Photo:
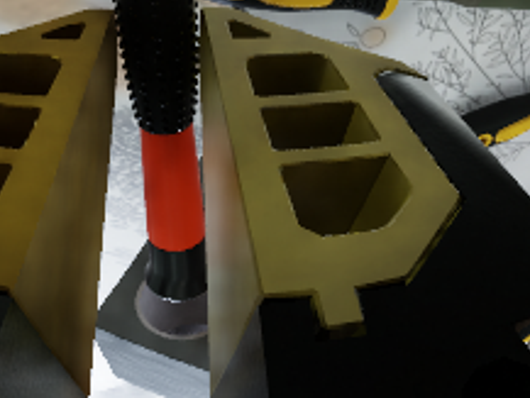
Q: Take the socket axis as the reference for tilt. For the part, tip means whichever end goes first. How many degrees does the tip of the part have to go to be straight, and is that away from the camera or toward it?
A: 9°, away from the camera

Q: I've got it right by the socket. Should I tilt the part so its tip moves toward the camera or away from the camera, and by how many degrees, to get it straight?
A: Tip away from the camera, 9°

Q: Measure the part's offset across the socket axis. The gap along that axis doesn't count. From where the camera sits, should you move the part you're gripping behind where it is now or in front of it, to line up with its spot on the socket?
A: Behind

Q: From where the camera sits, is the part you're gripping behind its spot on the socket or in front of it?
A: In front

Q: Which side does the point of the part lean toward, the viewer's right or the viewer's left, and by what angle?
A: The viewer's left, 2°

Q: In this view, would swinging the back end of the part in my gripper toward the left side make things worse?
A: No
